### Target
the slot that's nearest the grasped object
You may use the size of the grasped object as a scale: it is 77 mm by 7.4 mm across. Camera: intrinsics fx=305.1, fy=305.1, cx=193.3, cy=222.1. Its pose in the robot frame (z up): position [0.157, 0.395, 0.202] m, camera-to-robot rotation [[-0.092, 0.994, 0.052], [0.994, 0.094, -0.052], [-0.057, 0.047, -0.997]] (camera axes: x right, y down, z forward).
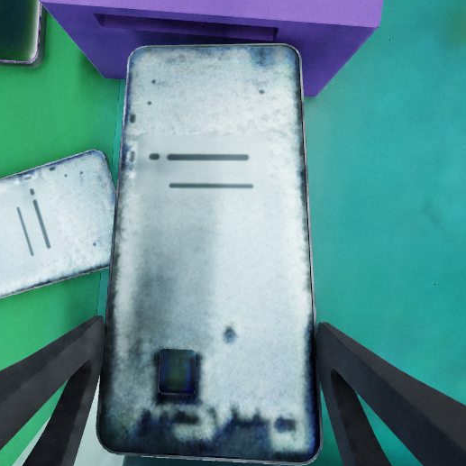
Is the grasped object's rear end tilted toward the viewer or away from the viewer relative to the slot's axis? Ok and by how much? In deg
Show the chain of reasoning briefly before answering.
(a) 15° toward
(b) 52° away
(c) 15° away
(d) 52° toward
If it were straight, the grasped object would be seen about 63° from end-on
It's seen about 48° from end-on
Its rear end leans 63 - 48 = 15° toward the viewer, so its leading end points away from the viewer
Answer: a

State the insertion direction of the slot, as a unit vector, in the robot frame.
[-1.00, 0.02, 0.00]

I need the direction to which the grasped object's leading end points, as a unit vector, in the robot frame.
[-0.96, -0.08, -0.26]

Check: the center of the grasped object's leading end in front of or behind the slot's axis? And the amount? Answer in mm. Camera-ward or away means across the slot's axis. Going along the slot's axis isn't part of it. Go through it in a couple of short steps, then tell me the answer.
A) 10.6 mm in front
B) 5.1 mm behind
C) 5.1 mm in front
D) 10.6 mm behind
Leading end at (213, 50), slot at (185, 27)
Gap along the axis ≈ 5.3 mm
Pushed straight in, it lands at (214, 38)
Its miss has a component of 6.4 px away from the viewer
Scale that way ≈ 1.26 px/mm
Offset = 6.4 / 1.26 = 5.1 mm
Answer: B

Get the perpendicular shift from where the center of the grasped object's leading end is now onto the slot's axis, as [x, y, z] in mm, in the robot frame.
[-0.3, -12.9, 6.4]

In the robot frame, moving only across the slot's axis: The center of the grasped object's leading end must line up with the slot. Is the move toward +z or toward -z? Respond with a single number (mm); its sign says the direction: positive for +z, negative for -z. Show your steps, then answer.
Move to the right ≈ -13.5 mm, along [0.02, 0.99, -0.10]
Move away from the viewer ≈ -5.1 mm, along [0.00, -0.10, -0.99]
z: -13.5 × -0.1 + -5.1 × -0.99 = 6.4 mm
Answer: 6.4
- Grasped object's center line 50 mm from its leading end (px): (211, 150)
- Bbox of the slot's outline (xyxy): [93, 13, 279, 41]
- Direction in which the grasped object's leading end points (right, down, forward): [0.03, -0.98, 0.22]
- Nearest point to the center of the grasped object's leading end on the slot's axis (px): (184, 39)
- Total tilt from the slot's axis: 16°
